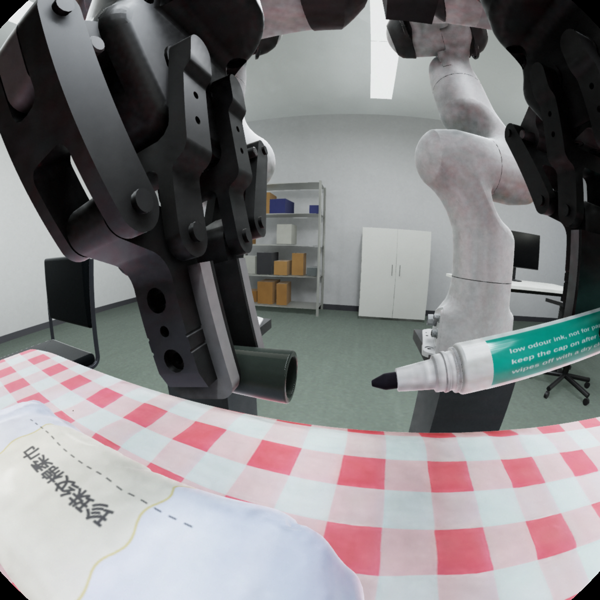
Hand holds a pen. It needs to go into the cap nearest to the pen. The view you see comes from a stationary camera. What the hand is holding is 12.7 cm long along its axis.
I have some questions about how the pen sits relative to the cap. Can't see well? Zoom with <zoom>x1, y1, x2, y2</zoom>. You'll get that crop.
<zoom>230, 250, 470, 490</zoom>
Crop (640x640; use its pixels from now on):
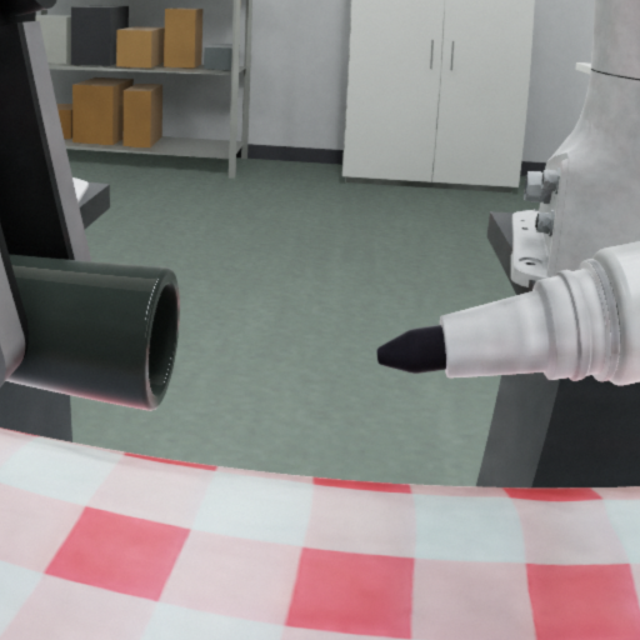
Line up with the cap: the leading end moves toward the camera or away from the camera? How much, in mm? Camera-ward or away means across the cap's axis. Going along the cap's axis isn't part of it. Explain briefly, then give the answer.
Leading end at (377, 356), cap at (163, 339)
Gap along the axis ≈ 23.9 mm
Pushed straight in, it lands at (168, 335)
Its miss has a component of 3.6 px away from the camera
Scale that way ≈ 1.85 px/mm
Offset = 3.6 / 1.85 = 1.9 mm
=> Toward, 1.9 mm
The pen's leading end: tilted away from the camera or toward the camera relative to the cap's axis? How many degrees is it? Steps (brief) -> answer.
If it were straight, the pen would be seen about 94° from end-on
It's seen about 89° from end-on
Its back end leans 94 - 89 = 5° toward the camera, so its leading end points away from the camera
=> Away, 5°
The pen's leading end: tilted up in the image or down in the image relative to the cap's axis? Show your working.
Leading end at (377, 356)
20 mm back along its center line: (551, 329)
If it were straight, that would be at (548, 365)
The difference has a component of 36.1 px up in the image
At about 8.86 px/mm, that's 36.1 / 8.86 = 4.1 mm
Its back end leans asin(4.1 / 20) = 12° that way, so its leading end points down in the image
=> Down
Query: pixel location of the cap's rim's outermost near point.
(150, 338)
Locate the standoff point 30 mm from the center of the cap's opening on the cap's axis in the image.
(432, 365)
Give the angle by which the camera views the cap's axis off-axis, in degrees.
78°
